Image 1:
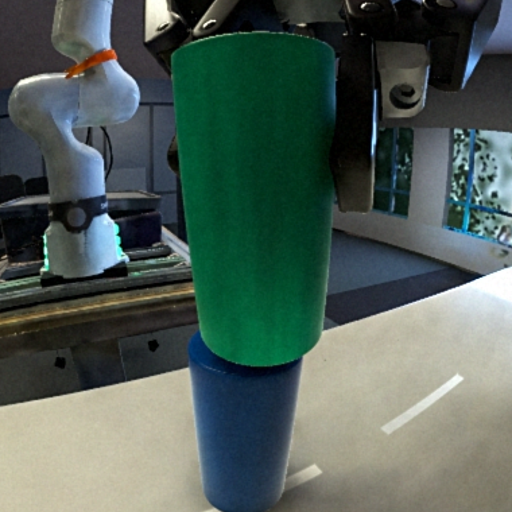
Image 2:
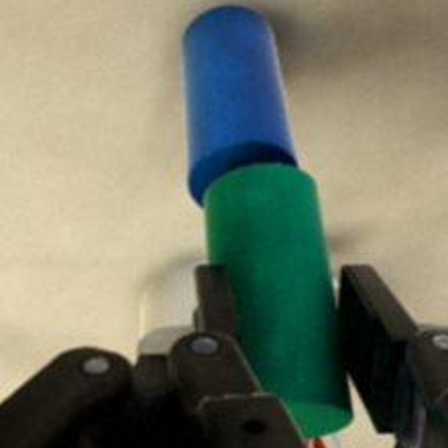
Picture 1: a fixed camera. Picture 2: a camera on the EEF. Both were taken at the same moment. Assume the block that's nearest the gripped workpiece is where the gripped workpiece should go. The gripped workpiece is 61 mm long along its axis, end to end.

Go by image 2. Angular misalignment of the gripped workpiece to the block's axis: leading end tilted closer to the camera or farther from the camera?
Closer
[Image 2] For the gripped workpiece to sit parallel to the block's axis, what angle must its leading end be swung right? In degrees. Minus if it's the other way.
-1
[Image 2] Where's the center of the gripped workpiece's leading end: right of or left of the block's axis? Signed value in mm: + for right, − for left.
3.8
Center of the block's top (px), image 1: [246, 342]
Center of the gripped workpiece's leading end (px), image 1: [261, 325]
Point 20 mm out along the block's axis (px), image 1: [247, 266]
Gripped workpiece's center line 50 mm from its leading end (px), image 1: [255, 104]
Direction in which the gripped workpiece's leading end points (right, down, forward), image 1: [0.05, 0.86, 0.51]
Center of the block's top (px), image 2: [243, 183]
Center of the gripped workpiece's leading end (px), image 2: [259, 196]
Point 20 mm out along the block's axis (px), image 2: [250, 240]
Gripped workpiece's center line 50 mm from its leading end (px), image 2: [280, 379]
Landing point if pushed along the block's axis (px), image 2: [257, 181]
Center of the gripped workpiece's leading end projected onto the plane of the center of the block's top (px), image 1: [260, 344]
